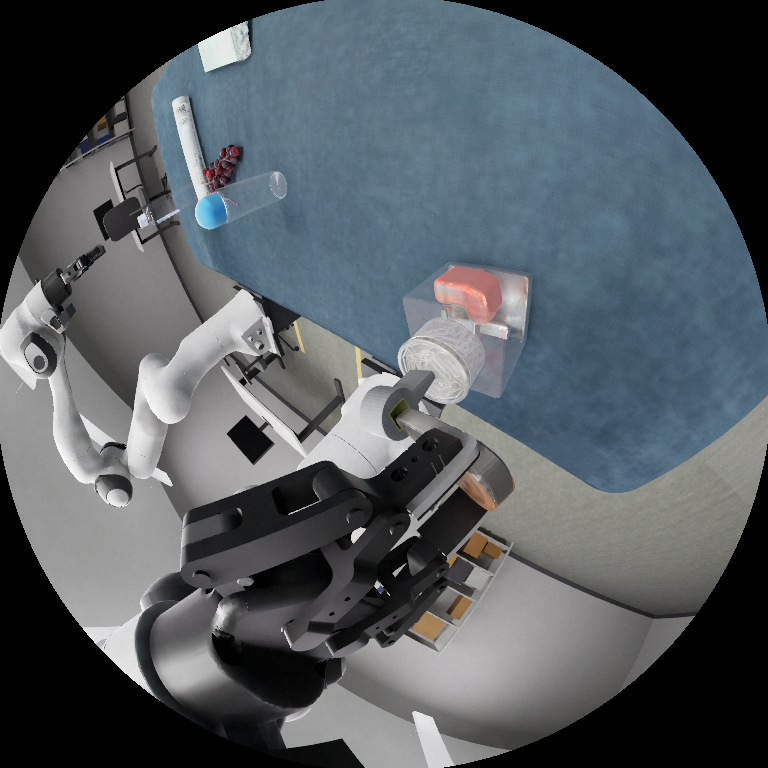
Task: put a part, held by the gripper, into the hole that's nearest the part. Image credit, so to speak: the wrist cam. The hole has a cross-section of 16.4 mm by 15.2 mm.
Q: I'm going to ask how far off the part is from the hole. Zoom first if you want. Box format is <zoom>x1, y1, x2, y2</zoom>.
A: <zoom>350, 370, 450, 470</zoom>
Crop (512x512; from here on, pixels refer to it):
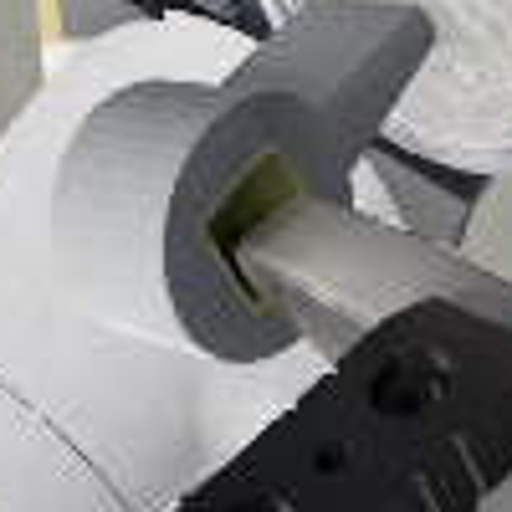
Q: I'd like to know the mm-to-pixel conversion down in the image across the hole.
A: 7.8
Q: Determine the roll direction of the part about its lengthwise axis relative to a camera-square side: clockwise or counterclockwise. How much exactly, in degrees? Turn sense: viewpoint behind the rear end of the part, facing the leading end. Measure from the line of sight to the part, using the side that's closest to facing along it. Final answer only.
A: Clockwise, 18°
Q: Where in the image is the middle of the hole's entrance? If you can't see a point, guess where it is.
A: (265,230)
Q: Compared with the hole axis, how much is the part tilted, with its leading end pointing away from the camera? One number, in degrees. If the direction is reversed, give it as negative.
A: 12
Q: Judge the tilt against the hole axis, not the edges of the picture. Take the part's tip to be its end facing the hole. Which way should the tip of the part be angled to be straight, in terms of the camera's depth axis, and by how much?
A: Toward the camera, 12°
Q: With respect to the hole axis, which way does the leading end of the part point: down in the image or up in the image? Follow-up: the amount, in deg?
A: Up, 16°
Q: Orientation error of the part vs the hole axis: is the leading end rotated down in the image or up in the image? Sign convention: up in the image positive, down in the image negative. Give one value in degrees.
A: 16
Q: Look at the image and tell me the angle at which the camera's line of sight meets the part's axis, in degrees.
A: 38°
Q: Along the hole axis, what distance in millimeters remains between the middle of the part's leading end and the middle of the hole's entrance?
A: 3.4 mm
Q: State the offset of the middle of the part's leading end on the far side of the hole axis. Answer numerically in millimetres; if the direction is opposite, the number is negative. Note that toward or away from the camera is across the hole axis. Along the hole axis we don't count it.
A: -2.4
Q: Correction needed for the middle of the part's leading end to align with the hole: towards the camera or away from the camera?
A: Away
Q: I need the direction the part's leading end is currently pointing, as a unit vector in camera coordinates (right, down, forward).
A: [-0.43, -0.29, 0.86]
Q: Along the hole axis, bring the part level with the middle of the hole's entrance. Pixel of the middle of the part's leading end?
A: (252,225)
